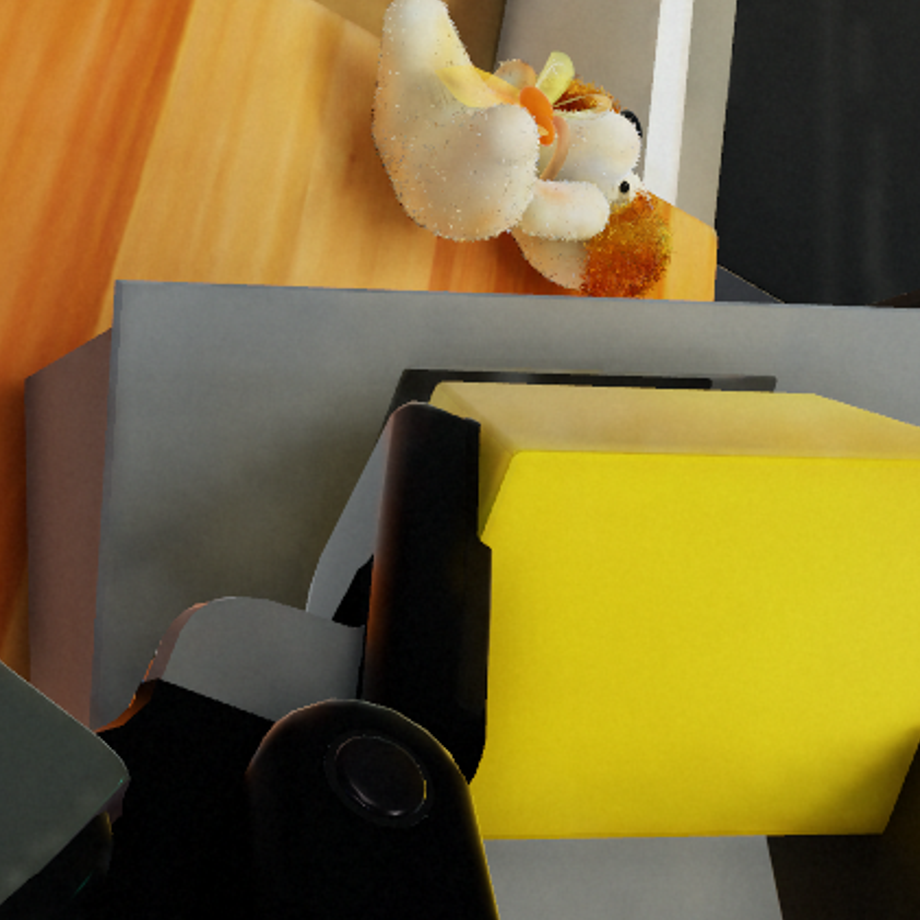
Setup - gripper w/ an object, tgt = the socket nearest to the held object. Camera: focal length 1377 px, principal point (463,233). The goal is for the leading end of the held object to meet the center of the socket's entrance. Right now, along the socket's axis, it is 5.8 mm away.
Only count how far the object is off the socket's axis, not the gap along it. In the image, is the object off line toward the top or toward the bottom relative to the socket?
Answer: Toward the bottom
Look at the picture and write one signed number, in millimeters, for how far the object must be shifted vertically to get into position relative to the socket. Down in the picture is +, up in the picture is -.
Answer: -1.3 mm
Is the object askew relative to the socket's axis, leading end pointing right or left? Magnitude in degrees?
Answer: Left, 3 deg
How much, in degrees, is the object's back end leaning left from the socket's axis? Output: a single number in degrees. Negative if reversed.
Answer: -3
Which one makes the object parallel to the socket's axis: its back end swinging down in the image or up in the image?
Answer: Up
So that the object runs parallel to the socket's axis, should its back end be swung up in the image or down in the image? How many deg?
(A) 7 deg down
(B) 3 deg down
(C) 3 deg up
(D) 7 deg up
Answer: D
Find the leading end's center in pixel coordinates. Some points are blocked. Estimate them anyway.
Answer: (578,522)
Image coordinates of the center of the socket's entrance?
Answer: (546,504)
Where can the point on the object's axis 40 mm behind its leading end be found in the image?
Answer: (711,646)
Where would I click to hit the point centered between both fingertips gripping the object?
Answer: (624,579)
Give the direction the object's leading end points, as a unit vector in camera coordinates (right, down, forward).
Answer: [-0.15, -0.01, 0.99]
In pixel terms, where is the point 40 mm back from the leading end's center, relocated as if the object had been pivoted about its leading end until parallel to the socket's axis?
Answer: (686,574)
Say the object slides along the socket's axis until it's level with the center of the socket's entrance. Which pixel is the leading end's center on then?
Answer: (567,516)
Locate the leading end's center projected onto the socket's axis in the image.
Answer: (556,509)
